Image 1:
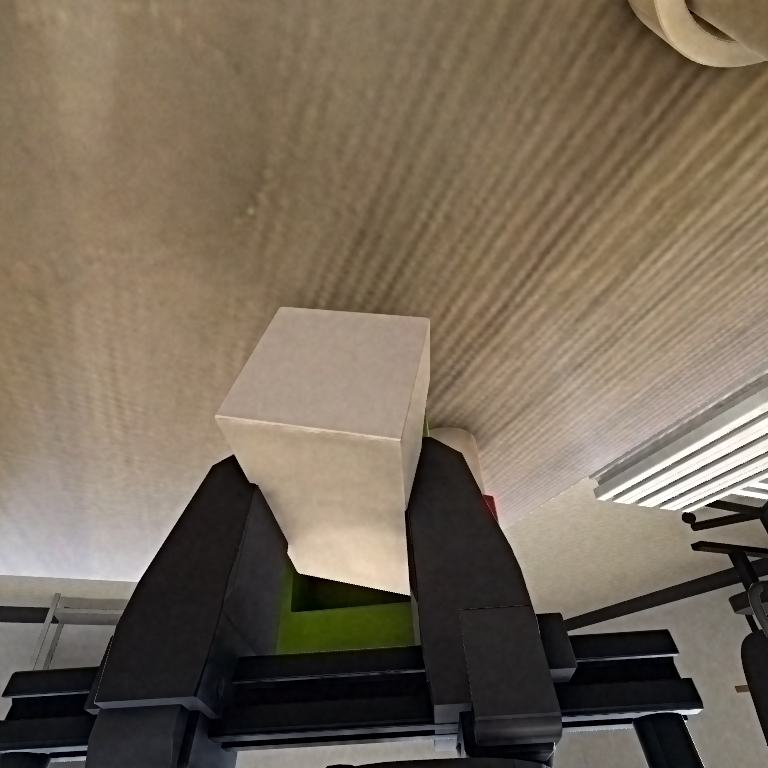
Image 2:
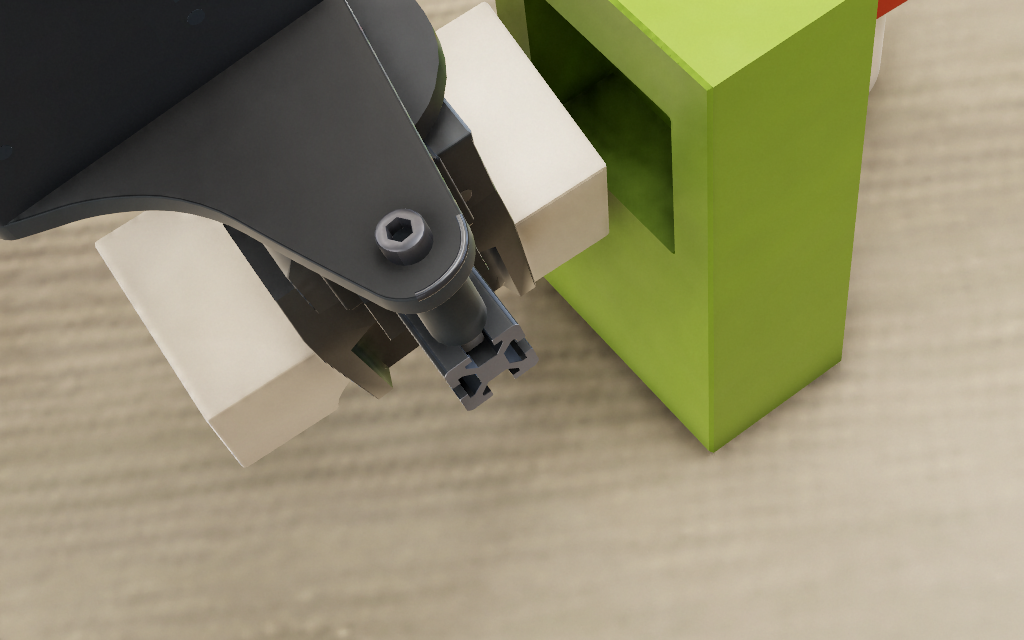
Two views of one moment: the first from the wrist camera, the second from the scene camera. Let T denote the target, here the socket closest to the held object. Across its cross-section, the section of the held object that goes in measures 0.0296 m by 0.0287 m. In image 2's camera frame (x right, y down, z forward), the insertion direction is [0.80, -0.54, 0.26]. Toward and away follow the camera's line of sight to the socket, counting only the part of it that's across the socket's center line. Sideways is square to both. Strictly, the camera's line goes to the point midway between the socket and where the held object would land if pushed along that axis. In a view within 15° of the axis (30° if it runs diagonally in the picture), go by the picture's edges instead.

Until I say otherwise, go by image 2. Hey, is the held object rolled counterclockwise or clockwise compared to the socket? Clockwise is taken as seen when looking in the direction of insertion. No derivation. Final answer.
clockwise
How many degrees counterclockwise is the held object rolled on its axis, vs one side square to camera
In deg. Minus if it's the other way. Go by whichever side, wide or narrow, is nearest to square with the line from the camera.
20
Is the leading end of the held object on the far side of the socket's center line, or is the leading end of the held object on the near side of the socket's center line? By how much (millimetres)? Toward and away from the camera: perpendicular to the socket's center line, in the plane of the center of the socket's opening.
4.0 mm to the far side
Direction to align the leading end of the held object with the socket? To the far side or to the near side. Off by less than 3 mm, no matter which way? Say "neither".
near side
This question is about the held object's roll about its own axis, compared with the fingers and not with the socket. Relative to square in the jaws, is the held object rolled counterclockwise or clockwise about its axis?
clockwise
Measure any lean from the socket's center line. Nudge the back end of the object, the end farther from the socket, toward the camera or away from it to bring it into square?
Toward the camera
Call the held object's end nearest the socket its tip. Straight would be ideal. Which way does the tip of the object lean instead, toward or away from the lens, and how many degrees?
Toward the lens, 8°
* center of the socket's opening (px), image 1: (352, 544)
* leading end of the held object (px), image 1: (367, 532)
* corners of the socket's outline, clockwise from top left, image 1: (298, 496), (406, 484), (416, 601), (290, 612)
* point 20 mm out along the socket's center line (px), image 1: (334, 517)
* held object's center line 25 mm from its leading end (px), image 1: (357, 482)
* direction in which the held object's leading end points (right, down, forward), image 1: [0.07, 0.69, 0.72]
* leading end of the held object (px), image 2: (552, 119)
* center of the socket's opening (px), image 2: (599, 119)
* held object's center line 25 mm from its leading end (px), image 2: (404, 213)
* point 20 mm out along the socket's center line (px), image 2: (484, 194)
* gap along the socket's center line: 4.4 mm
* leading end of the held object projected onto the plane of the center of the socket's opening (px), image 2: (577, 103)
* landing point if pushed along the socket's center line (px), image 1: (370, 537)
